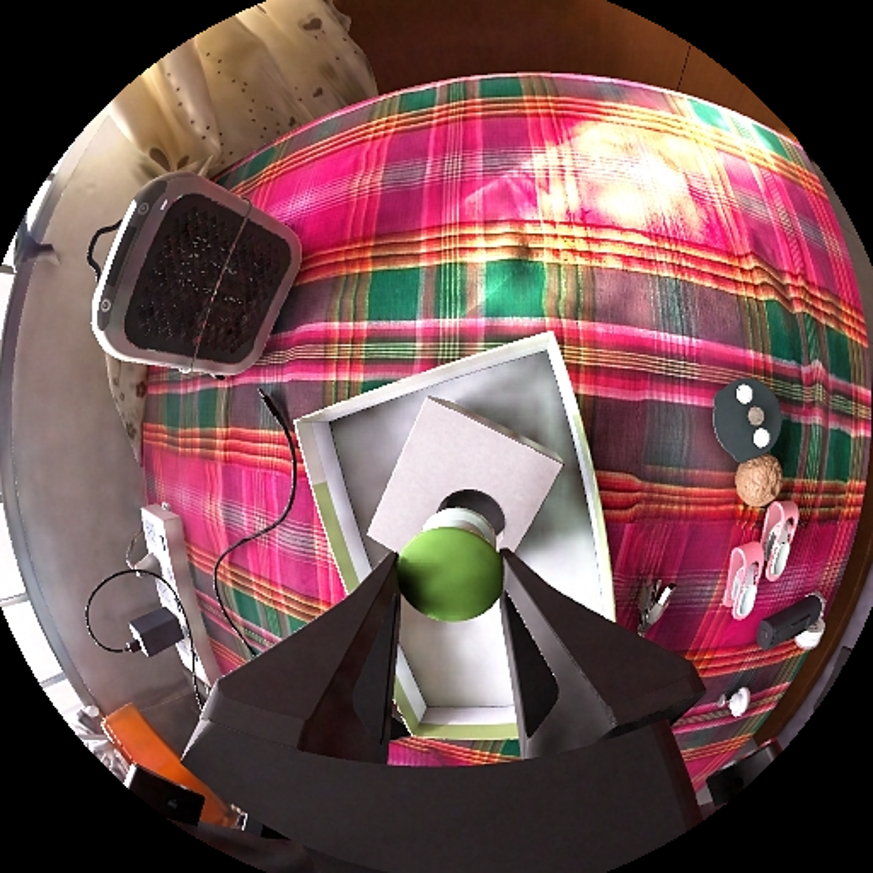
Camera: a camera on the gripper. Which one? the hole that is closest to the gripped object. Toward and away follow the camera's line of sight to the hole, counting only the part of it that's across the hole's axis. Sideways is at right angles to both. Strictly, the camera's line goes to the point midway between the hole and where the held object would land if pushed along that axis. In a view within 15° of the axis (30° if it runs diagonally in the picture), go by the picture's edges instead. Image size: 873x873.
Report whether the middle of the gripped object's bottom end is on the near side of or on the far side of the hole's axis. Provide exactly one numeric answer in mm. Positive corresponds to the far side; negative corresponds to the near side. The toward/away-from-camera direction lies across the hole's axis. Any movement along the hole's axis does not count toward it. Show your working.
Leading end at (458, 543), hole at (469, 524)
Gap along the axis ≈ 19.4 mm
Pushed straight in, it lands at (467, 528)
Its miss has a component of 4.6 px to the far side
Scale that way ≈ 2.01 px/mm
Offset = 4.6 / 2.01 = 2.3 mm
Final answer: +2.3
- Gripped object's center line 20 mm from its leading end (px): (452, 565)
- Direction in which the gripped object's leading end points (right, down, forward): [0.15, -0.07, 0.99]
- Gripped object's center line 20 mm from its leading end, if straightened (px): (445, 563)
